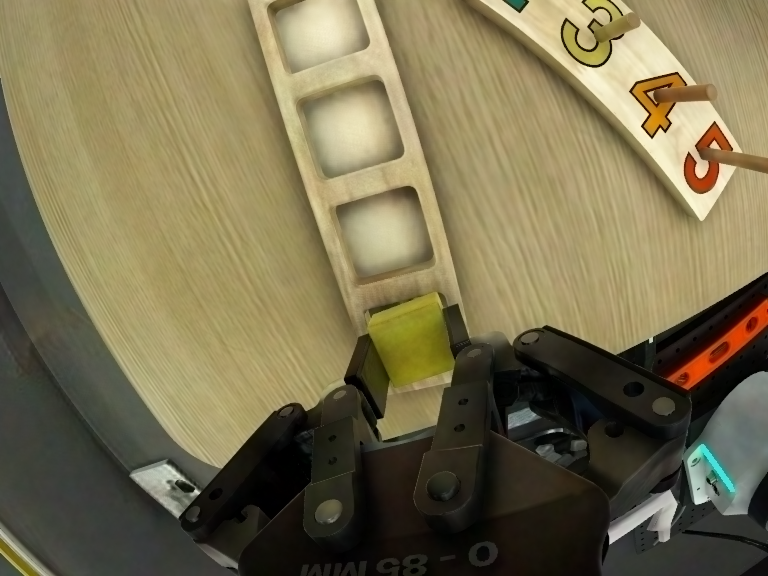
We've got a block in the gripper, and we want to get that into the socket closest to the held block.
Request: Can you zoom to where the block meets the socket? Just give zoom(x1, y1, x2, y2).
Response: zoom(350, 190, 550, 390)
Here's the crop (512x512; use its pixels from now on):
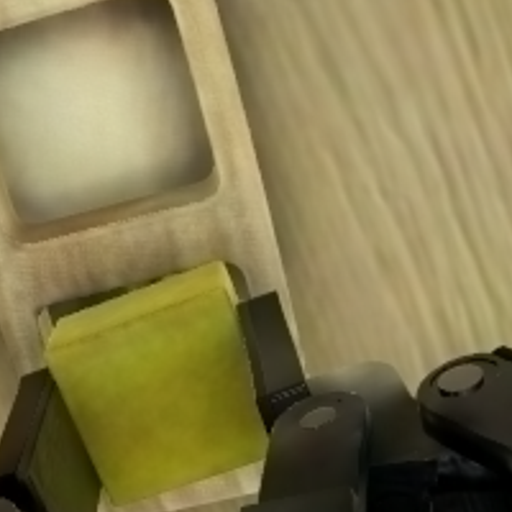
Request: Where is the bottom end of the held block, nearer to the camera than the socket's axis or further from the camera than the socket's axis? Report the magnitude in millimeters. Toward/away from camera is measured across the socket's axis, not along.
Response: 6.8 mm nearer
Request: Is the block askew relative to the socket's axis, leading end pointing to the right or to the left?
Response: Right
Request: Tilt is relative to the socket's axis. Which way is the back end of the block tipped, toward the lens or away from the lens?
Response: Toward the lens
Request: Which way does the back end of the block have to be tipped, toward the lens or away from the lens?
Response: Away from the lens
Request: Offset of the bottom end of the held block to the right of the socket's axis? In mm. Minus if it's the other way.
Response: 1.5
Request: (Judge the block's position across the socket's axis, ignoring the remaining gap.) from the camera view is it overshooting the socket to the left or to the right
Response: to the right
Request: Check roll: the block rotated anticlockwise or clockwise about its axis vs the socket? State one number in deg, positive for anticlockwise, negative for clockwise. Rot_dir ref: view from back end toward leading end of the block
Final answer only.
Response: 7
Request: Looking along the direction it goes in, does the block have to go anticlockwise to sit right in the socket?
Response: No
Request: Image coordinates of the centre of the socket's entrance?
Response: x=162, y=374
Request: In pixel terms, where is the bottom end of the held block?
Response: x=170, y=365
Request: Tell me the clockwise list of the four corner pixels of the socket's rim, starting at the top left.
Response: x=31, y=308, x=243, y=257, x=284, y=435, x=89, y=478
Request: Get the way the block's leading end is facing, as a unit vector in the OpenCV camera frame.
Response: [0.11, -0.26, 0.96]
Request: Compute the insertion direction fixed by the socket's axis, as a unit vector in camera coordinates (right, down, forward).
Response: [0.06, -0.35, 0.94]
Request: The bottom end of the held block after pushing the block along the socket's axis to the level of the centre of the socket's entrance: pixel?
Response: x=169, y=342
